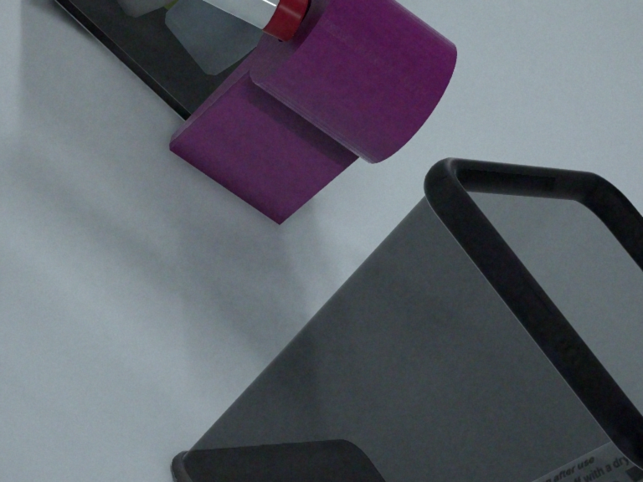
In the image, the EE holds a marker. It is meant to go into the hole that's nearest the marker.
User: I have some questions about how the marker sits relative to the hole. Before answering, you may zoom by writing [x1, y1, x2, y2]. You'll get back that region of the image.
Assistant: [260, 0, 360, 100]
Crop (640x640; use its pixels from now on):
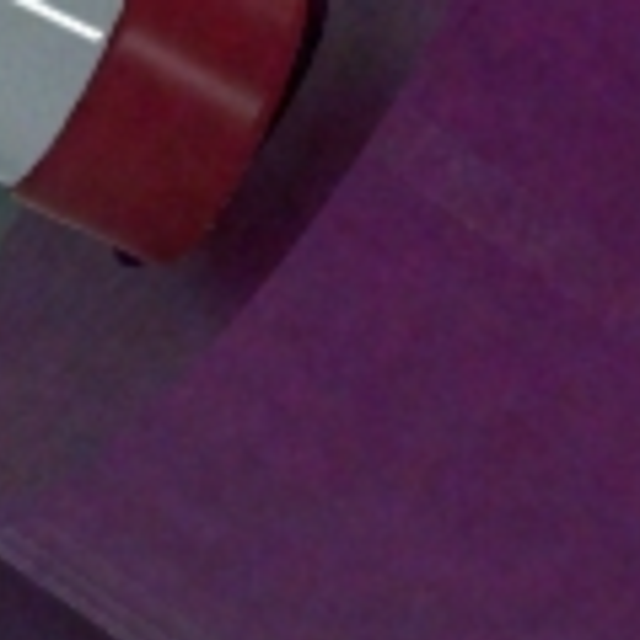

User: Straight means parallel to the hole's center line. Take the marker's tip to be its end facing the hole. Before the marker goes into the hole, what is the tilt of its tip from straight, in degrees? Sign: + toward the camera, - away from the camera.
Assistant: +5°

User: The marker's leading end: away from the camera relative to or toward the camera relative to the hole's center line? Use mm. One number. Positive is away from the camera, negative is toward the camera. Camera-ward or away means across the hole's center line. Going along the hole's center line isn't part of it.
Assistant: -9.0

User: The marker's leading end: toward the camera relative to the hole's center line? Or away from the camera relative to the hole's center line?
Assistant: toward

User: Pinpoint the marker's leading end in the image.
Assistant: (236,126)

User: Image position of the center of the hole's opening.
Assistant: (220,125)

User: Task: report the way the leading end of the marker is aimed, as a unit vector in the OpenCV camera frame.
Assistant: [0.88, 0.41, 0.24]

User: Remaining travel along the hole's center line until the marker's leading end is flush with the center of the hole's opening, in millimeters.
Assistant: 1.9 mm

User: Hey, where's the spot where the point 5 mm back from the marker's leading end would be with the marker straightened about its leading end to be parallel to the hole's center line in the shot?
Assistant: (139,56)

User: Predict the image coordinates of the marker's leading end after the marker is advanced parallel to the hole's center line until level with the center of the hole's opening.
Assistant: (274,153)
